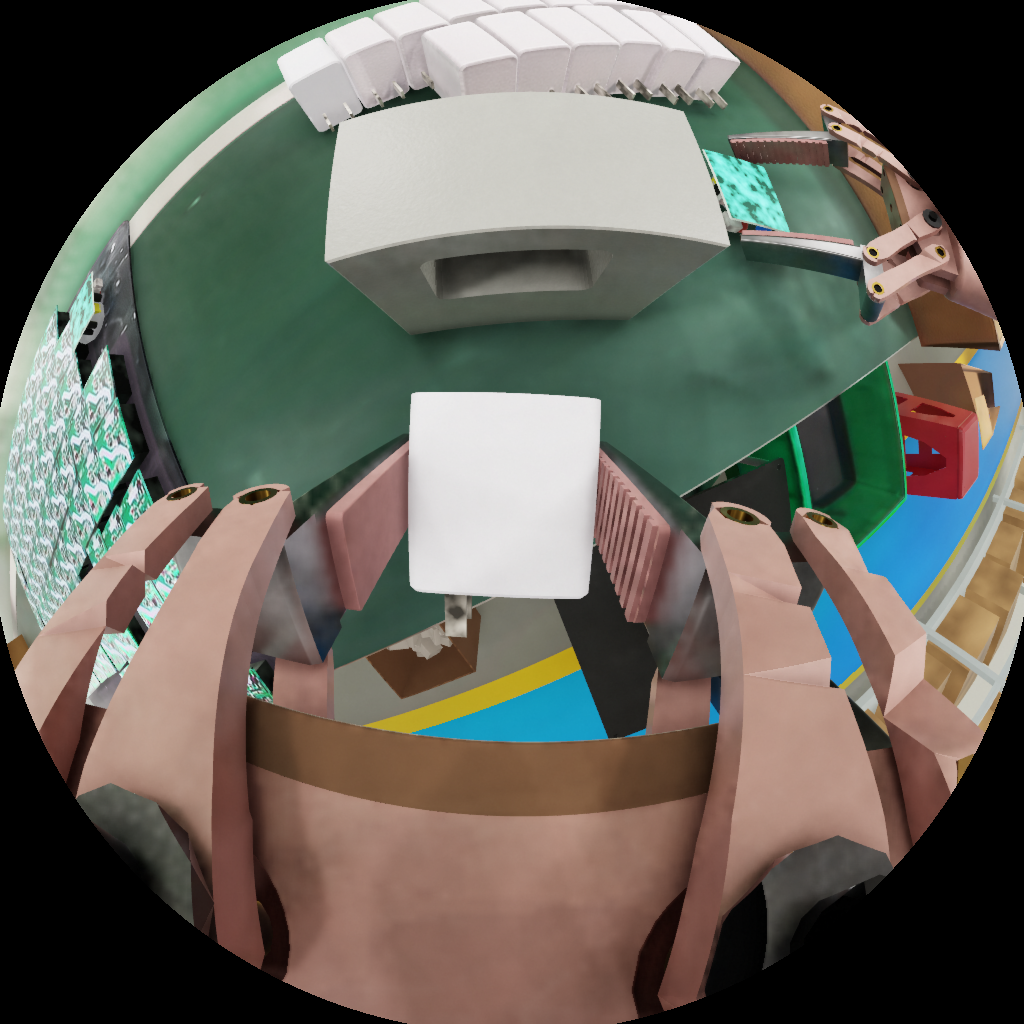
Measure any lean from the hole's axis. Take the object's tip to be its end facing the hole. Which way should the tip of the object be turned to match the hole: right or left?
Left

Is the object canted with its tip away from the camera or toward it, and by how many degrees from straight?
Tip away from the camera, 6°

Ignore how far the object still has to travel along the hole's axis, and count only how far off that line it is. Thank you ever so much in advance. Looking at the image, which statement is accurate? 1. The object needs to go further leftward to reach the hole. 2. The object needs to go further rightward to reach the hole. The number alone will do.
2

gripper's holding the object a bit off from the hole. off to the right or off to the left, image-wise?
to the left
